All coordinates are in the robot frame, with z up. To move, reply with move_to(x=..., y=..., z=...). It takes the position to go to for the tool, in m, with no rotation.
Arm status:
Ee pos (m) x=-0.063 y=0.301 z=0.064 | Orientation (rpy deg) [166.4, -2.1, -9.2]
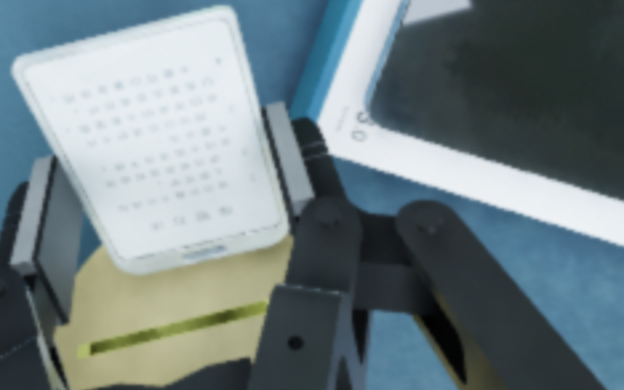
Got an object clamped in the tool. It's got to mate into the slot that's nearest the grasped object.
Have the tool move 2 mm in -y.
move_to(x=-0.063, y=0.299, z=0.064)
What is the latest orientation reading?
[166.4, -2.1, -9.2]
